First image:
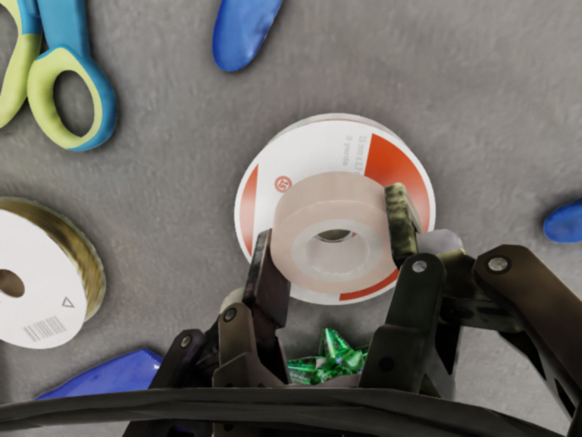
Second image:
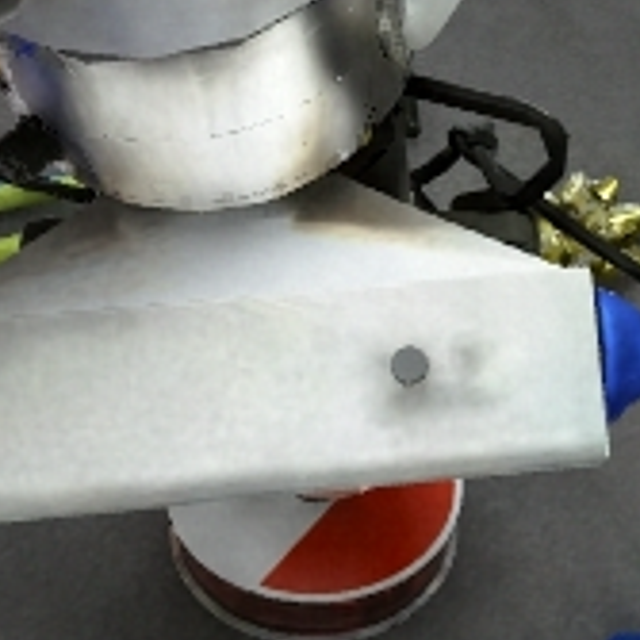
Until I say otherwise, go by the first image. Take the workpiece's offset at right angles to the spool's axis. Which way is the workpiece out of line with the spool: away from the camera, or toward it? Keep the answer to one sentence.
It is out of line toward the camera.

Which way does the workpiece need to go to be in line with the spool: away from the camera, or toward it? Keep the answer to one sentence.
It needs to go away from the camera.

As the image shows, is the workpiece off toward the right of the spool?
Yes

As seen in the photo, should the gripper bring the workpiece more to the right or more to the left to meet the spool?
It should bring it more to the left.

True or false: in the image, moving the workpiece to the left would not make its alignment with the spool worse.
True

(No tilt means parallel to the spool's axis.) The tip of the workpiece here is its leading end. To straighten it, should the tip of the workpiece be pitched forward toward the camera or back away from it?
The tip should be pitched back away from the camera.

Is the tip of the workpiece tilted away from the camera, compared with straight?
No

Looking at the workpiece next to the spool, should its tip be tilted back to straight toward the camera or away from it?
Its tip should be tilted back away from the camera.
